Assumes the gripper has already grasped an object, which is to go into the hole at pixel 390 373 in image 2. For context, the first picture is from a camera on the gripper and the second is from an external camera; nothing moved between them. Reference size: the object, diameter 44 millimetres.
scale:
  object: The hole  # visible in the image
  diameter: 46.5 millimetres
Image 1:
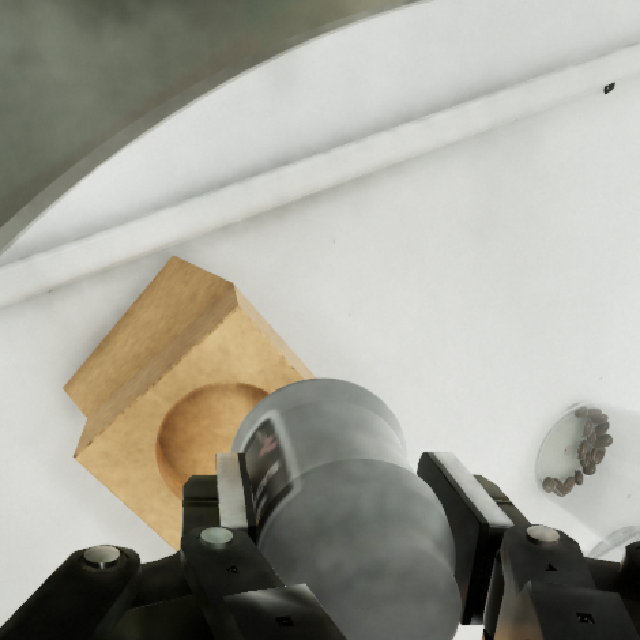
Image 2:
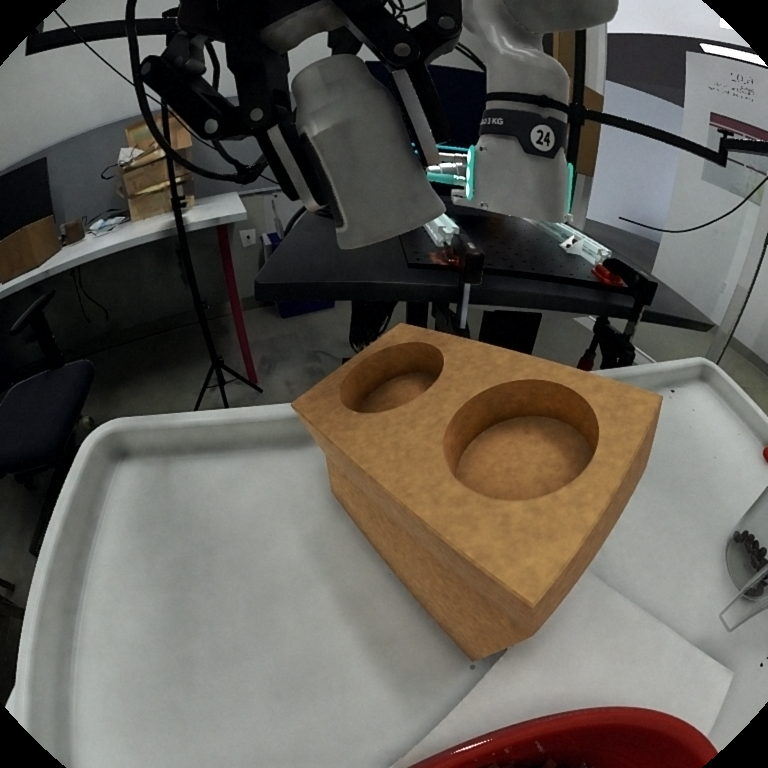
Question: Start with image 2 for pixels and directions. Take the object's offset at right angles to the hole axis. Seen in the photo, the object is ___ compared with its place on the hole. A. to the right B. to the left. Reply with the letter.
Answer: A
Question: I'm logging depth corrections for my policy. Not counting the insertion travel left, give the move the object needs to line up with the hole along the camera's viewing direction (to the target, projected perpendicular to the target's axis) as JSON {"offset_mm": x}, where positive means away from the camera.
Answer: {"offset_mm": -14.3}
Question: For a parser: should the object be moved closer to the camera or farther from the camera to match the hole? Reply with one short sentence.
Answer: It should be moved closer to the camera.
